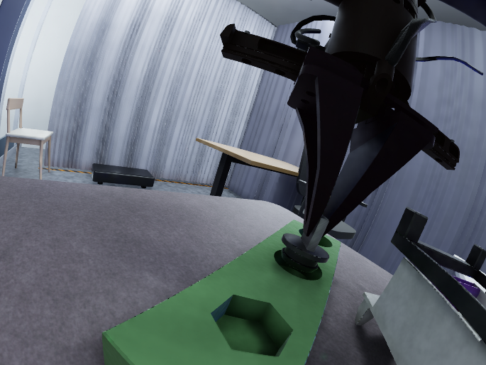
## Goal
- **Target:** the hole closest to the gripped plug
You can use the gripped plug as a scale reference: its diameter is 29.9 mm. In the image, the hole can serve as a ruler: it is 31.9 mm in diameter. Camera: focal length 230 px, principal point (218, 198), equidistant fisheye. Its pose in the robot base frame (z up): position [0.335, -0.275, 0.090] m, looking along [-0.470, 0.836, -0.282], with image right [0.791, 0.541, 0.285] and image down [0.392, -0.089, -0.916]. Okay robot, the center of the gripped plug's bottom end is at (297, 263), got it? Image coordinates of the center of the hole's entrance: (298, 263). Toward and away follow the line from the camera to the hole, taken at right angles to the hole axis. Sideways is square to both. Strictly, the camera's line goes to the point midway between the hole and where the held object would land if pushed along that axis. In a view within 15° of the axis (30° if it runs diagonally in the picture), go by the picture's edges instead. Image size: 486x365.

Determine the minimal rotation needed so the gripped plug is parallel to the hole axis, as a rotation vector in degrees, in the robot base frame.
[6, -1, 0]
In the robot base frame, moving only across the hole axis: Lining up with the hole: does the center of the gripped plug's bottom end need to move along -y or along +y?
+y
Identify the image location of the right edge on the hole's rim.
(322, 275)
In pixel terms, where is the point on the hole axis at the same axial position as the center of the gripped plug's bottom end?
(299, 262)
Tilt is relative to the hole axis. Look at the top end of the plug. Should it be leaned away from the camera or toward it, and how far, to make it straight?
Toward the camera, 6 degrees
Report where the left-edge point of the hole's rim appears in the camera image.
(275, 252)
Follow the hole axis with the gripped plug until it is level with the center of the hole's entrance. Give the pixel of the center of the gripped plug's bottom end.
(296, 264)
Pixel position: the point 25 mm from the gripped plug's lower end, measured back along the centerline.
(316, 224)
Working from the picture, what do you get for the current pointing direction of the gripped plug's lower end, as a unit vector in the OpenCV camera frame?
[-0.35, 0.91, 0.20]
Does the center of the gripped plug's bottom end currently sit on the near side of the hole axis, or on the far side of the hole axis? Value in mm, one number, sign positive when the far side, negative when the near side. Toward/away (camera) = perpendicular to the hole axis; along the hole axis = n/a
-2.4
